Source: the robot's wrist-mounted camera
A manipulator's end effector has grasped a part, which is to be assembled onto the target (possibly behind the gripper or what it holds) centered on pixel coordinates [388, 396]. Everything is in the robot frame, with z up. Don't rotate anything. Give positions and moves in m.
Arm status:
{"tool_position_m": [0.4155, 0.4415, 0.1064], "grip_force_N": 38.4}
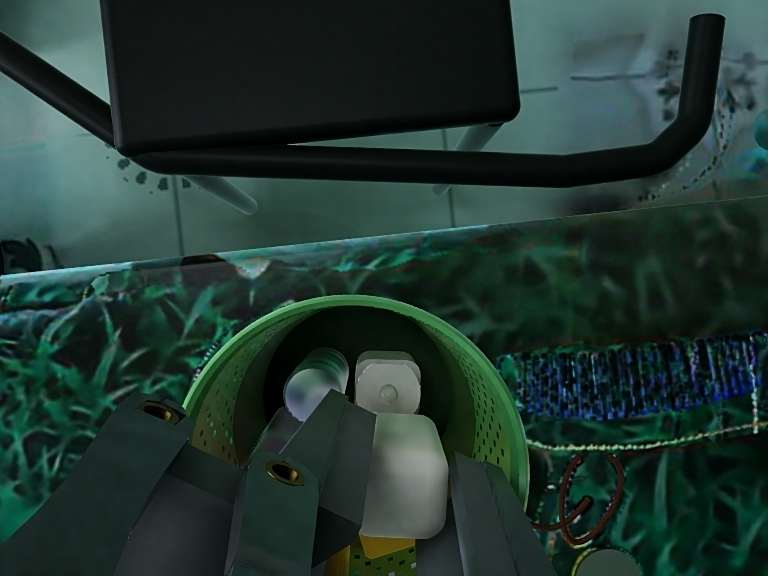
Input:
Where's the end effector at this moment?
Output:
[0.4155, 0.4415, 0.1064]
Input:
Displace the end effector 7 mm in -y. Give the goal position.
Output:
[0.4155, 0.4345, 0.1064]
